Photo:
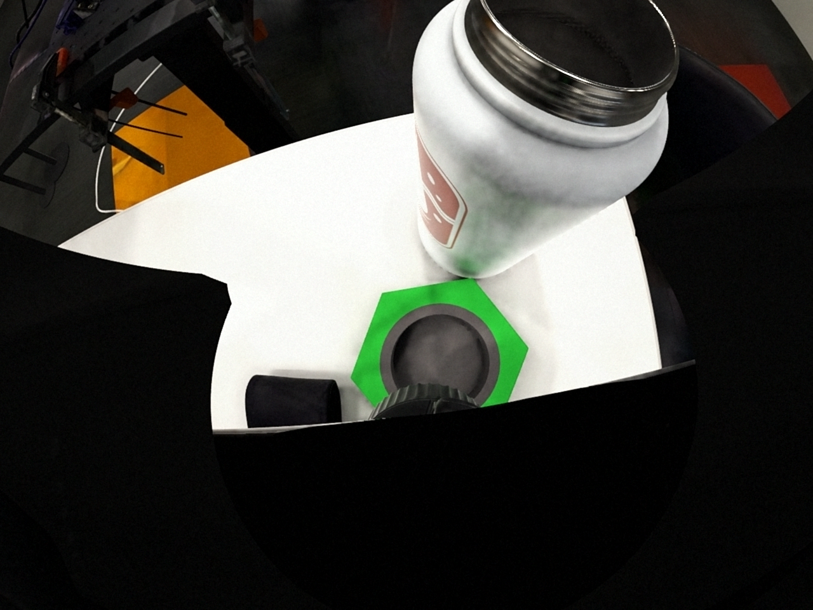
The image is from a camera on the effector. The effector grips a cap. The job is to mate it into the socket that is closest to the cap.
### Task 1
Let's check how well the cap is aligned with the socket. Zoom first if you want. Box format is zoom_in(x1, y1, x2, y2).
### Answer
zoom_in(240, 260, 570, 590)
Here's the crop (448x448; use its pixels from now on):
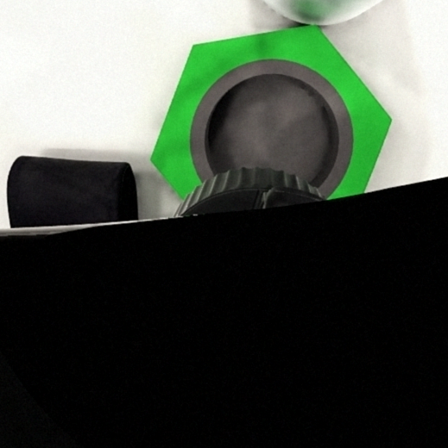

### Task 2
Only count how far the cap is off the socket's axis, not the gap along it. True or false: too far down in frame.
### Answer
True

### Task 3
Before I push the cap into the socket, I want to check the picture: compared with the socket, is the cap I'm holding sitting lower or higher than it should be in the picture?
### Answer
lower

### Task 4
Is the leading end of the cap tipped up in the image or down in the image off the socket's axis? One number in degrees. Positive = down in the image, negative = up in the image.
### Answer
-9

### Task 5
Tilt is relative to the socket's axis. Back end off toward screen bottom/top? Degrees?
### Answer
Toward screen bottom, 9°

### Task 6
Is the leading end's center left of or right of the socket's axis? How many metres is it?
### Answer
0.009 m left

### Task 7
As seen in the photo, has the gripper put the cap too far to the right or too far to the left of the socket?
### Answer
It has put it too far to the left.

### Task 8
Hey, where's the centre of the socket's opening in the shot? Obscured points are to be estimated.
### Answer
(272, 141)

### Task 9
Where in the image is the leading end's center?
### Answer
(255, 247)

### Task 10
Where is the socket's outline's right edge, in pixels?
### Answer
(339, 140)

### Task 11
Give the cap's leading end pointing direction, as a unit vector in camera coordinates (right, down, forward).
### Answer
[0.06, -0.12, 0.99]

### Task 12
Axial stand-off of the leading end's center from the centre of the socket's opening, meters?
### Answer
Hard to tell from nearly end-on: probably 0.057 to 0.084 m. A look from the side would settle it.

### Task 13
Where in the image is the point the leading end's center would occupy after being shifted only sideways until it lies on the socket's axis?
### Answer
(281, 163)

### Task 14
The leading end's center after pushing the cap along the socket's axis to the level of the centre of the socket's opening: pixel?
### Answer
(253, 204)
